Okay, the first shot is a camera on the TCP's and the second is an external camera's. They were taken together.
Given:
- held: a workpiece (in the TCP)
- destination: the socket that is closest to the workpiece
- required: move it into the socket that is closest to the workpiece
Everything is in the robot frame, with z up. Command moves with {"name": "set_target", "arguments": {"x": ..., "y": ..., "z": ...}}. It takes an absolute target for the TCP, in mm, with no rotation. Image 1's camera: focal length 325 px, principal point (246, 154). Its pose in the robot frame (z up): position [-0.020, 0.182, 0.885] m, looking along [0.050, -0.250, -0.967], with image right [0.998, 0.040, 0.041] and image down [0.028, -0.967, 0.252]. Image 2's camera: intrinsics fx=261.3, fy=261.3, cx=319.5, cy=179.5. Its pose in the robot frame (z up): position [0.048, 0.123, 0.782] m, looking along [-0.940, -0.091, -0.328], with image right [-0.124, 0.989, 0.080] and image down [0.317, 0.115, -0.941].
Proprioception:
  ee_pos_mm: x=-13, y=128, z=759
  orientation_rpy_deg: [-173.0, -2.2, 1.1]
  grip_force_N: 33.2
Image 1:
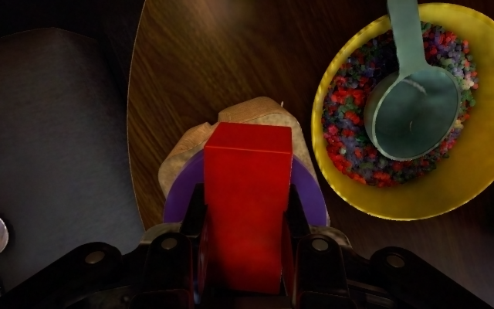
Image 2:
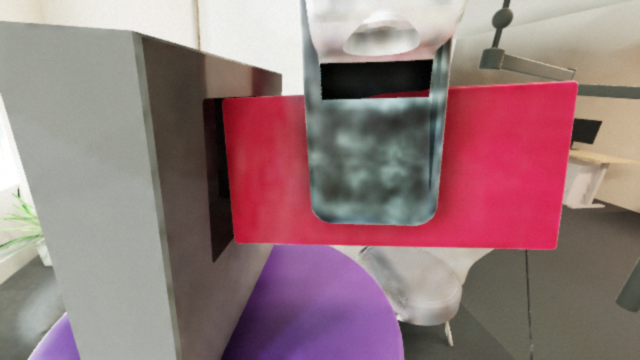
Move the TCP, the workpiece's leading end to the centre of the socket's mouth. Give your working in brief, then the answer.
Now at x=-13, y=128, z=759
Move by x=2, y=-2, z=0
x: -13 + 2 = -11
y: 128 - 2 = 126
z: 759 + 0 = 759
Answer: {"name": "set_target", "arguments": {"x": -11, "y": 126, "z": 759}}
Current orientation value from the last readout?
[-173.0, -2.2, 1.1]
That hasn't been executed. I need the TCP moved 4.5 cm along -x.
{"name": "set_target", "arguments": {"x": -58, "y": 128, "z": 759}}
